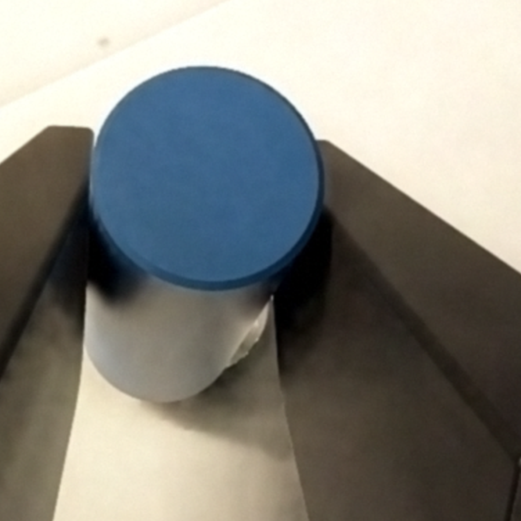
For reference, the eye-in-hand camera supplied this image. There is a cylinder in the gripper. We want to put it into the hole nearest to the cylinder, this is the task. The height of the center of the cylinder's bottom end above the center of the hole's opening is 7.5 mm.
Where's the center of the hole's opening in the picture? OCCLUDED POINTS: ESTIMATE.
[190, 297]
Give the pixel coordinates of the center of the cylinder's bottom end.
[158, 321]
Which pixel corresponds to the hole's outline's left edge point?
[113, 293]
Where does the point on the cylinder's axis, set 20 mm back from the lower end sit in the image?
[174, 274]
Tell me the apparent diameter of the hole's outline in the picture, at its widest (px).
155
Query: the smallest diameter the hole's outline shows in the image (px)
148
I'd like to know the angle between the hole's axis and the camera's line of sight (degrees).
18
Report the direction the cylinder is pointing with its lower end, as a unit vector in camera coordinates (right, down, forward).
[-0.03, 0.44, 0.90]
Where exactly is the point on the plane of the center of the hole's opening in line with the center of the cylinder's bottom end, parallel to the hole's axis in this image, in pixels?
[158, 342]
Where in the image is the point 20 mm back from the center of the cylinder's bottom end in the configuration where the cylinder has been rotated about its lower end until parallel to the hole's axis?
[158, 255]
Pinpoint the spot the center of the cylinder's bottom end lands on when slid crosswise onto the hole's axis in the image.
[191, 274]
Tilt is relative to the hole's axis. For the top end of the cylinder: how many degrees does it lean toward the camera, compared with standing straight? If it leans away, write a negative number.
+5°
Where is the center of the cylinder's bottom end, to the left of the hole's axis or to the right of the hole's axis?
Left
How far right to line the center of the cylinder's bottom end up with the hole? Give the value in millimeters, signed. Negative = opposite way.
3.2
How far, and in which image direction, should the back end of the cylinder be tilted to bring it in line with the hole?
4° to the left
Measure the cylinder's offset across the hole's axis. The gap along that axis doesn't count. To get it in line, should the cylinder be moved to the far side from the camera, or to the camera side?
To the far side from the camera, 5.1 mm.
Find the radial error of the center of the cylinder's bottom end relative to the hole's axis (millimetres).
6.1
